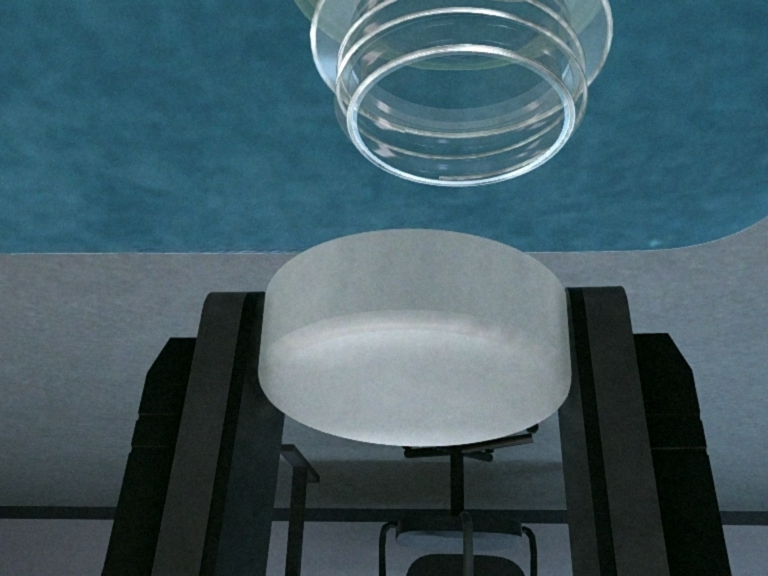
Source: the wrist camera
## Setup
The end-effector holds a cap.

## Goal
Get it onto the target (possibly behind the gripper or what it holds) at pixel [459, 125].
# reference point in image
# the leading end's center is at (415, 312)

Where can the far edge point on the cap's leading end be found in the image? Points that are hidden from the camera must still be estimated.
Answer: (418, 374)

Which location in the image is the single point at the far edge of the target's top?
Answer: (457, 188)

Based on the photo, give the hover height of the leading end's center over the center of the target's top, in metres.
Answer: 0.0276

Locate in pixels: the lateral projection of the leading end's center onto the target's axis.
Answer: (461, 303)

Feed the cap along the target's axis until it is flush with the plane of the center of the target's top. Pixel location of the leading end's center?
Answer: (417, 138)

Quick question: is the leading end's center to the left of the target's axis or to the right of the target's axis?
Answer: left

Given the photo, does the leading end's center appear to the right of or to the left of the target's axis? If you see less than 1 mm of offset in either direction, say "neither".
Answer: left

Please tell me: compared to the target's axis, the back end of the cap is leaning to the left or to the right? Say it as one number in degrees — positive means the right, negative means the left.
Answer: 0

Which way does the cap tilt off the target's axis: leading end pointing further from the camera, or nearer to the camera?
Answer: further

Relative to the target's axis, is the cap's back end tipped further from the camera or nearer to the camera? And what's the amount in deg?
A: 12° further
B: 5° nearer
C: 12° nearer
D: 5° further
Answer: B

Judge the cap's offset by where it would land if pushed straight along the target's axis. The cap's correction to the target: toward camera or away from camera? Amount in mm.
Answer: Toward camera, 2.8 mm.

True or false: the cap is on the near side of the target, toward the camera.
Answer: False
